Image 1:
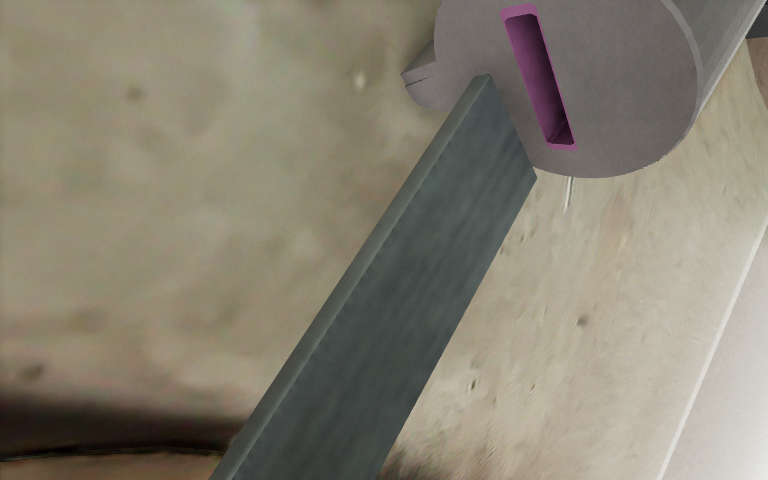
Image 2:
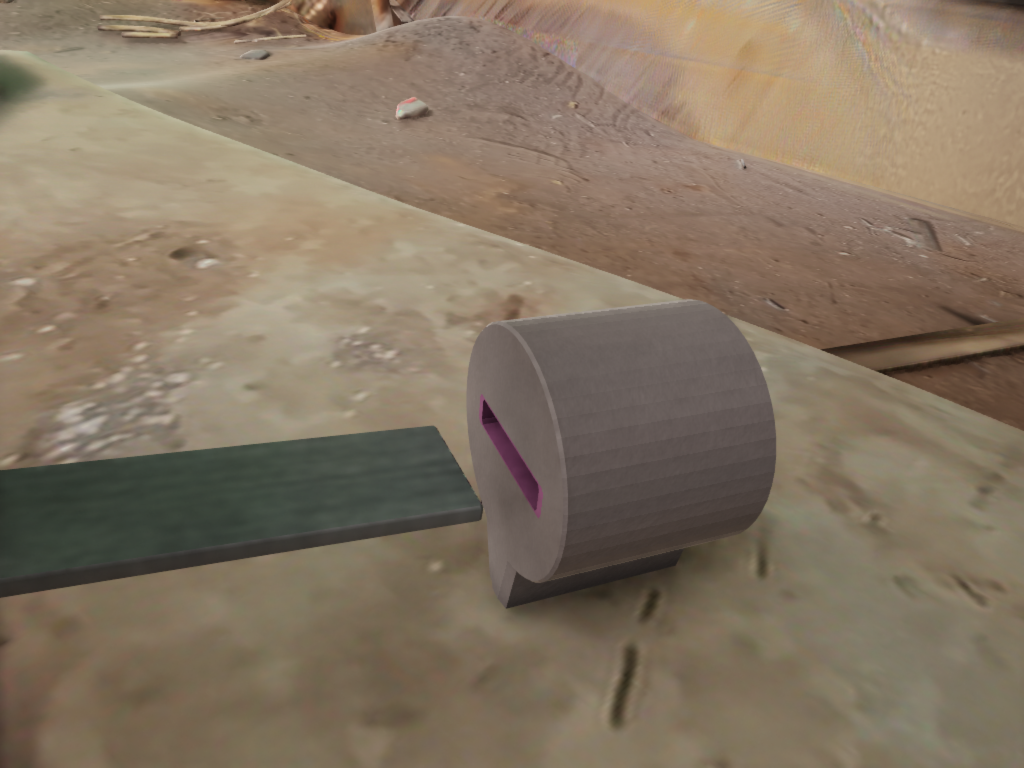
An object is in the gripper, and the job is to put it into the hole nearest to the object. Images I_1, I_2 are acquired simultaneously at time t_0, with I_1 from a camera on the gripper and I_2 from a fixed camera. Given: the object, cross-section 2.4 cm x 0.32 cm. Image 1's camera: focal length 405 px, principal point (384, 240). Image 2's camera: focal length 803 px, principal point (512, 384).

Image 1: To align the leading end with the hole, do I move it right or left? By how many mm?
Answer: Right, 0.1 mm

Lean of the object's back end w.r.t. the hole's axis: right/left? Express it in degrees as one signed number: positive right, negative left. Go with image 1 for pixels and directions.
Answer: +5

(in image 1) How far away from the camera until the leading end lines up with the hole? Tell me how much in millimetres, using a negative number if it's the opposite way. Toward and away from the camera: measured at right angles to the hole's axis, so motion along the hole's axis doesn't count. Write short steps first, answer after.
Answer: Image 1: leading end at (509, 130), hole at (542, 87)
Image 2: leading end at (457, 470), hole at (508, 451)
Let g be the gap along the axis, d the offset away from image 1's camera, and s the offset to the right in image 1
s ≈ -0.1 mm
In image 1 it looks 8.1 mm out along the axis: 0.74 g + 0.67 d = 8.1
In image 2 it looks 1.5 mm across the axis (down is positive): 1.0 d - 0.09 s = 1.5
Solving: g = 9.6 mm, d = 1.5 mm
Answer: -1.5

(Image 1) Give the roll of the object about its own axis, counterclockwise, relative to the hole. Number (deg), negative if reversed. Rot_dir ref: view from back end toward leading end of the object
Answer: +1

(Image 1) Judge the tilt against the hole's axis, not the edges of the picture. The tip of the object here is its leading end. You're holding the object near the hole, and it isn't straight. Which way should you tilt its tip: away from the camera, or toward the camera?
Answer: toward
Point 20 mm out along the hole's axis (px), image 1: (479, 172)
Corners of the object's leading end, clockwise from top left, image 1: (473, 73), (491, 70), (539, 177), (523, 176)
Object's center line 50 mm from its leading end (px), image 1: (349, 400)
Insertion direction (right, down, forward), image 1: [0.60, -0.77, 0.24]
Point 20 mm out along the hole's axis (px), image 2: (396, 471)
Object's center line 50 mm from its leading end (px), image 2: (134, 512)
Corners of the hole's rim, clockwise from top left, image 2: (483, 398), (539, 486), (536, 513), (481, 422)
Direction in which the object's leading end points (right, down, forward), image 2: [0.90, -0.08, 0.42]
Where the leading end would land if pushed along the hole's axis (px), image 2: (509, 460)
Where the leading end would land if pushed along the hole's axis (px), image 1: (537, 92)
